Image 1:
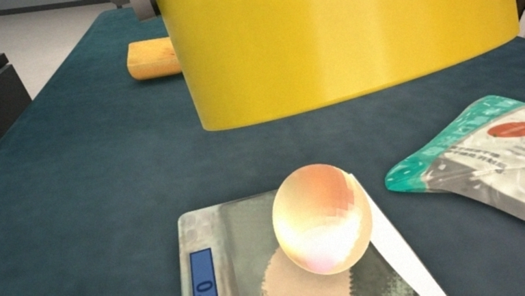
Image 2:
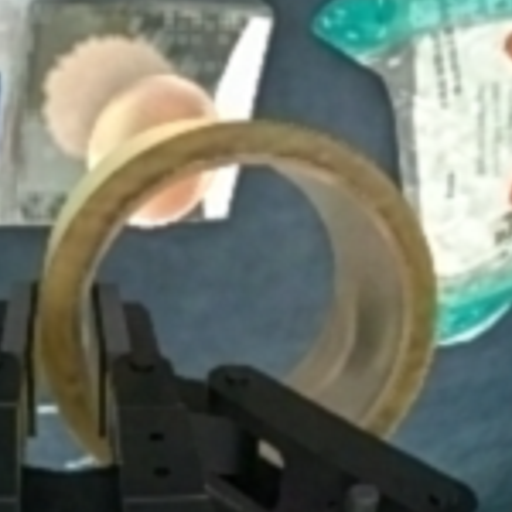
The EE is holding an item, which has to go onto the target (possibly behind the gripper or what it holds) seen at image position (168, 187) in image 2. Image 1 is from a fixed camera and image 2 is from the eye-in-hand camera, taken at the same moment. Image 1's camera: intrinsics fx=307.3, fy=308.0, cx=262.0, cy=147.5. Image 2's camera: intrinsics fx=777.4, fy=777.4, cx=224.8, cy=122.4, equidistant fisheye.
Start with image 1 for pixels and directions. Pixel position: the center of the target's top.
(323, 181)
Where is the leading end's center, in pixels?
(338, 82)
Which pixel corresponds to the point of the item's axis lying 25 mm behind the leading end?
(319, 12)
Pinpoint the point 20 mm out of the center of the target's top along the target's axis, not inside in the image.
(325, 147)
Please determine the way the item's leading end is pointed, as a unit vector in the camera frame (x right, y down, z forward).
[0.31, 0.93, 0.20]
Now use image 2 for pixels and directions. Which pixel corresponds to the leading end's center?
(210, 284)
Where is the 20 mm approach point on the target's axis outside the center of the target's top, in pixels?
(182, 219)
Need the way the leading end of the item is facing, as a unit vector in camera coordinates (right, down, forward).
[-0.21, -0.02, 0.98]
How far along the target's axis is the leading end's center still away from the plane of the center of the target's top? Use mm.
50.7 mm
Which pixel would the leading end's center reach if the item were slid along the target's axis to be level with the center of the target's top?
(171, 195)
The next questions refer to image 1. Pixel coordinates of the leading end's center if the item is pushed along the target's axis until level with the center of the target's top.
(329, 185)
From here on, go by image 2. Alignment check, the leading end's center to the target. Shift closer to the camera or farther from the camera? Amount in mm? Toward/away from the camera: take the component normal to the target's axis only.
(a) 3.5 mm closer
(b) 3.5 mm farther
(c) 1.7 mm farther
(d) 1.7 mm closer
a
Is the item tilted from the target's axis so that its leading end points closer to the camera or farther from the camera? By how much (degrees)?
Farther, 27.1°
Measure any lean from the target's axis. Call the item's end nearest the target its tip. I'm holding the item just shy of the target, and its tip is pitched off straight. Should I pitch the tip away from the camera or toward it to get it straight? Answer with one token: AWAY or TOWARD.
TOWARD
